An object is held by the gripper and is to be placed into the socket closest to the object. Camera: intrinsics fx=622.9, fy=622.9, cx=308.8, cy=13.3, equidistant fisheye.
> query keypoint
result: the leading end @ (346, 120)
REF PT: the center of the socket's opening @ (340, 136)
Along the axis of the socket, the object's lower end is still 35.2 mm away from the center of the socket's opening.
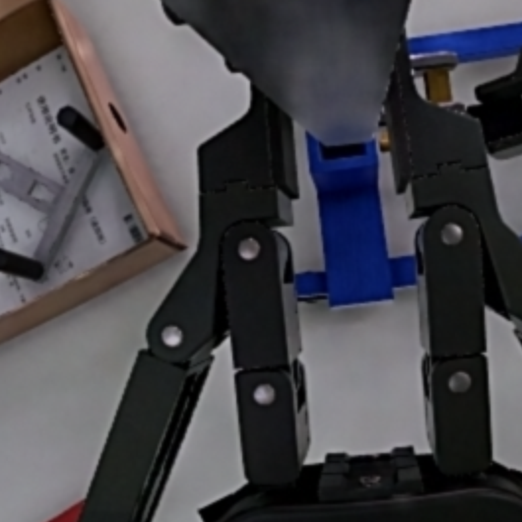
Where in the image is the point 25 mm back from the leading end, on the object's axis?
(344, 114)
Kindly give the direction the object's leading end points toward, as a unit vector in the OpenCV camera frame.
[0.08, 0.26, 0.96]
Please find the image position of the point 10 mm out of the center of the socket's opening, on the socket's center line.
(339, 129)
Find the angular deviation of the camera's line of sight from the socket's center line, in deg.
18
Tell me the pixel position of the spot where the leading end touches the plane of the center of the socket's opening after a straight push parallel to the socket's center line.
(348, 145)
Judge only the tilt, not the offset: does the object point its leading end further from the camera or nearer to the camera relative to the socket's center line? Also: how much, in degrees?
14° further
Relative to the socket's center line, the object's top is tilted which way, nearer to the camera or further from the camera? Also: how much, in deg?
14° nearer
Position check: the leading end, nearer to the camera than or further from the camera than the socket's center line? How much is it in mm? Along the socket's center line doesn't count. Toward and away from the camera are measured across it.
5.0 mm nearer
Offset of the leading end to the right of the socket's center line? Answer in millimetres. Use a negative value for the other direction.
3.4
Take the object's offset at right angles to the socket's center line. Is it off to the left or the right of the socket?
right
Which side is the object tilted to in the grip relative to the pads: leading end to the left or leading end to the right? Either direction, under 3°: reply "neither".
neither
